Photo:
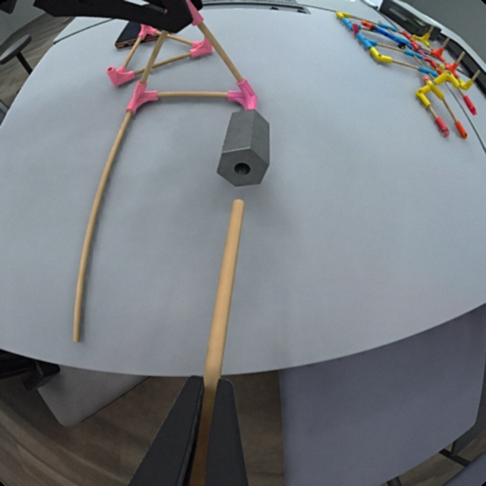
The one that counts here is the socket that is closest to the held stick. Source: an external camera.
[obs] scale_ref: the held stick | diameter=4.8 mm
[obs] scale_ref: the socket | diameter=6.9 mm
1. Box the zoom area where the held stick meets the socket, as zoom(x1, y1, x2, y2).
zoom(190, 150, 330, 290)
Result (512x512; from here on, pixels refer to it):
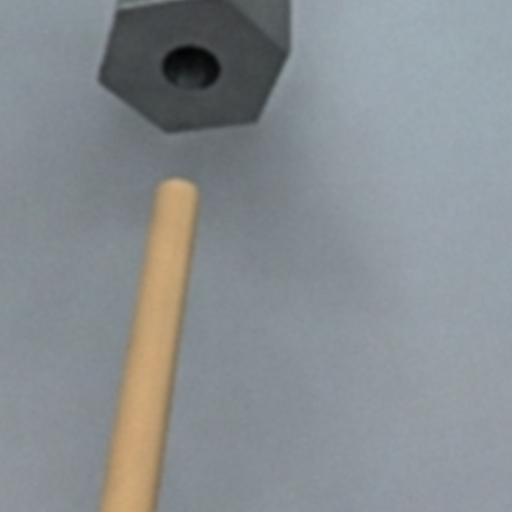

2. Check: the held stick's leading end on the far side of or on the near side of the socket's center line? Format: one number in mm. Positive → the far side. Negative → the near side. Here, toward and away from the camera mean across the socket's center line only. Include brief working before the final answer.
Leading end at (178, 192), socket at (191, 68)
Gap along the axis ≈ 16.5 mm
Pushed straight in, it lands at (191, 88)
Its miss has a component of 20.0 px to the far side
Scale that way ≈ 6.41 px/mm
Offset = 20.0 / 6.41 = 3.1 mm
So: +3.1

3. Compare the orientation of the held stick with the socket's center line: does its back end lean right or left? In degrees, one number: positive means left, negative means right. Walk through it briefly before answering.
Leading end at (178, 192)
30 mm back along its center line: (136, 455)
If it were straight, that would be at (148, 456)
The difference has a component of 11.8 px left
At about 11.56 px/mm, that's 11.8 / 11.56 = 1.0 mm
Its back end leans asin(1.0 / 30) = 2° that way, so its leading end points right
So: +2

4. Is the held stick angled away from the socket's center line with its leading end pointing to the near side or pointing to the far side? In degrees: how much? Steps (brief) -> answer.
If it were straight, the held stick would be seen about 49° from end-on
It's seen about 49° from end-on
Its back end leans 49 - 49 = 0°
So: 0 degrees
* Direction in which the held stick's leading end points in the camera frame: [0.11, -0.84, 0.52]
